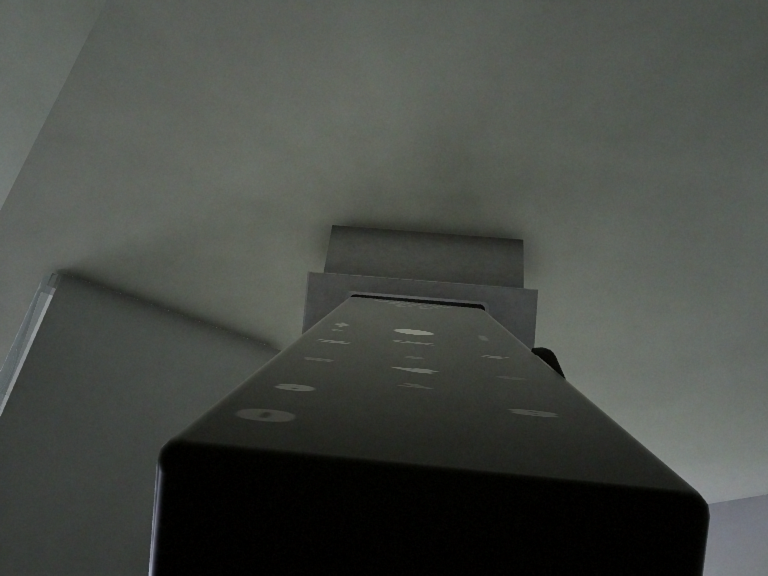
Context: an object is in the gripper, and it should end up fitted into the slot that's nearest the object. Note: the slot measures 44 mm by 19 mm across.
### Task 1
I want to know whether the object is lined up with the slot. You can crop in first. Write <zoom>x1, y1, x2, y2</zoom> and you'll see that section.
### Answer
<zoom>170, 90, 600, 520</zoom>
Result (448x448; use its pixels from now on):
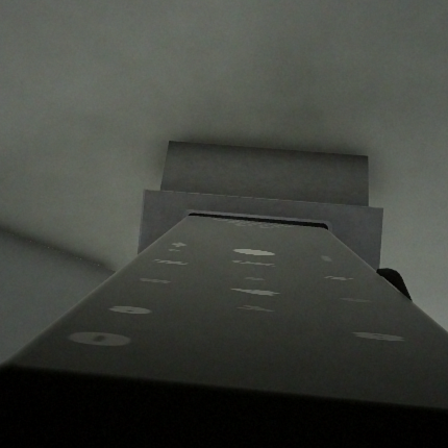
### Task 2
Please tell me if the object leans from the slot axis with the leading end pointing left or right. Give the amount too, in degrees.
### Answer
left, 1°
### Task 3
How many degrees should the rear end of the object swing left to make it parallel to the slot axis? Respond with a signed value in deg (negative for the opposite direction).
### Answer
1
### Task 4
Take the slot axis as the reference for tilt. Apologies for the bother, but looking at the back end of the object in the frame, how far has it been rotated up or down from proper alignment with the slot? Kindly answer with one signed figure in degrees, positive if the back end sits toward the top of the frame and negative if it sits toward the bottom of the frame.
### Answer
-8°
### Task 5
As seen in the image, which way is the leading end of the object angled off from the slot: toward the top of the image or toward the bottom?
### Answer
top
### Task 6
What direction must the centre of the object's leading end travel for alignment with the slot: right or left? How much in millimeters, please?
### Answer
0 mm
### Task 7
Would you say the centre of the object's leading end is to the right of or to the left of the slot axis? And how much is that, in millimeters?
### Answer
0 mm
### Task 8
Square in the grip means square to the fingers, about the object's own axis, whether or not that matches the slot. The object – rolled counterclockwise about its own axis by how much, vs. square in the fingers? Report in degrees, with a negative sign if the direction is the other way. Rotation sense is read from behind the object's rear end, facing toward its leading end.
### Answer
-6
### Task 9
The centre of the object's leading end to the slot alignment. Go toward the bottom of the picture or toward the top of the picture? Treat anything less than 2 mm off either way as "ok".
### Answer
ok
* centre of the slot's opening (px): (254, 247)
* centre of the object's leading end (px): (254, 247)
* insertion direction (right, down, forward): [0.06, 0.08, 1.00]
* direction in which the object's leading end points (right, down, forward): [0.04, -0.06, 1.00]
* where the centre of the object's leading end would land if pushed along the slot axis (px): (254, 248)
